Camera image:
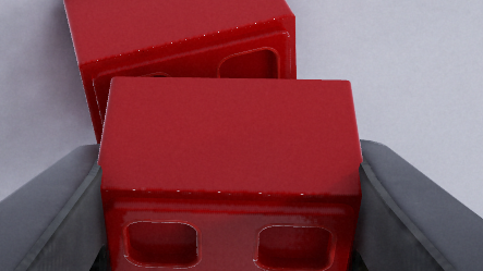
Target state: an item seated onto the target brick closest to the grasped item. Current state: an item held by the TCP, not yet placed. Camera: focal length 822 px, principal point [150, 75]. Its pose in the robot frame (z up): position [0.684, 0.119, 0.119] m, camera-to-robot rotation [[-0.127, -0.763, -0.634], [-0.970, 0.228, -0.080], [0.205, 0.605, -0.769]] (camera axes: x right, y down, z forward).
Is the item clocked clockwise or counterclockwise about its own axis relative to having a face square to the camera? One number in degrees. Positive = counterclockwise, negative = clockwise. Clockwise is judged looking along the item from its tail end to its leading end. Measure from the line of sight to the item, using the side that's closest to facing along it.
-0.3
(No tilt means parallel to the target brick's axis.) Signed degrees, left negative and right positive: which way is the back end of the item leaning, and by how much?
-16.8°
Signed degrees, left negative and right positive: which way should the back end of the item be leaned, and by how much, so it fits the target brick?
+16.8°
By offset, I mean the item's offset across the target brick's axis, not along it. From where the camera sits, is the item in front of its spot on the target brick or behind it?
behind
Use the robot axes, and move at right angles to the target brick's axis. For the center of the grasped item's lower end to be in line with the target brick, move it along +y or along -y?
+y
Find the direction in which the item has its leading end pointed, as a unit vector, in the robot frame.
[0.03, -0.29, -0.96]
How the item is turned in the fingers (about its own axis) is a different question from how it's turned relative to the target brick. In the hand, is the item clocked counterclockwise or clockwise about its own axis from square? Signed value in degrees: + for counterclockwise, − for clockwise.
0.3
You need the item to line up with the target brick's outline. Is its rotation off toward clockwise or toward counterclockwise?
It's off toward clockwise.
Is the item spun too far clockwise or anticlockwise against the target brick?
clockwise
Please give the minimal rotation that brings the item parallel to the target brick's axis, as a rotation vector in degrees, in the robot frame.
[17, 2, 0]
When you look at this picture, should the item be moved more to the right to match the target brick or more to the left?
left
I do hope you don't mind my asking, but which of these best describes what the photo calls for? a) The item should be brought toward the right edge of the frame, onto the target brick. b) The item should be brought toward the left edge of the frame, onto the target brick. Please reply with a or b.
b
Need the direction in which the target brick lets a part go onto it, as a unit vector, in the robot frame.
[0.00, 0.00, -1.00]
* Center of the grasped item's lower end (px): [228, 157]
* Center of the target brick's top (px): [201, 128]
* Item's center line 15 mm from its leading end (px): [227, 244]
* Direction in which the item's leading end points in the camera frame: [0.08, -0.67, 0.74]
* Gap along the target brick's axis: 6.7 mm
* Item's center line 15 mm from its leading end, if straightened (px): [260, 237]
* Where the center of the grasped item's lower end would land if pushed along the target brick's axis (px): [215, 126]
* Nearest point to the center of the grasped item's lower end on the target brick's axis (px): [213, 159]
